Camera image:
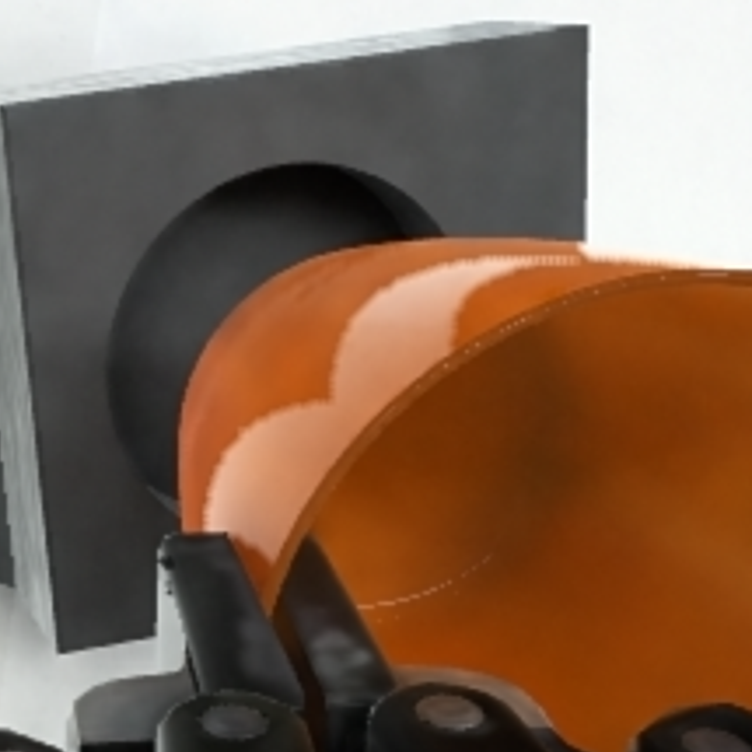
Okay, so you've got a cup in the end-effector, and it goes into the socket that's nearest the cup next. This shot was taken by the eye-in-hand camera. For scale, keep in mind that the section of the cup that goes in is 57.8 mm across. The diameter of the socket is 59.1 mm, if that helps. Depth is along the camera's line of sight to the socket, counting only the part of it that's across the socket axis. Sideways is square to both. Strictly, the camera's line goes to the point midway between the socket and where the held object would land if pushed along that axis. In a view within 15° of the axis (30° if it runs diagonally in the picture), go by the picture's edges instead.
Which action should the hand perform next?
Tilt the cup's back end 4 deg up in the image, pivoting on its leading end. Shift the cup 3.5 mm up in the image. Then push it straight in.
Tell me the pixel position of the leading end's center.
(349, 421)
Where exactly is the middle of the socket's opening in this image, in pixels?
(293, 360)
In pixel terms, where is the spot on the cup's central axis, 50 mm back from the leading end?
(503, 556)
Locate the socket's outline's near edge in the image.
(135, 266)
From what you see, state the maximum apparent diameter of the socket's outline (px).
394 px
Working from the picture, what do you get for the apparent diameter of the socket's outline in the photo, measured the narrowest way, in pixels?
351 px
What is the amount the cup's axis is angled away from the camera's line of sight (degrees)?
27 deg
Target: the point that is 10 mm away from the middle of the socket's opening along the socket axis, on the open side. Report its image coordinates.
(317, 373)
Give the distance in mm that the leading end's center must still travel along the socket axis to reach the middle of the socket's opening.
26.6 mm
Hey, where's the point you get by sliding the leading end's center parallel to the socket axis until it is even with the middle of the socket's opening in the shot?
(281, 380)
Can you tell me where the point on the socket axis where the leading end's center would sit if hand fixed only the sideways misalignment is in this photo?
(361, 399)
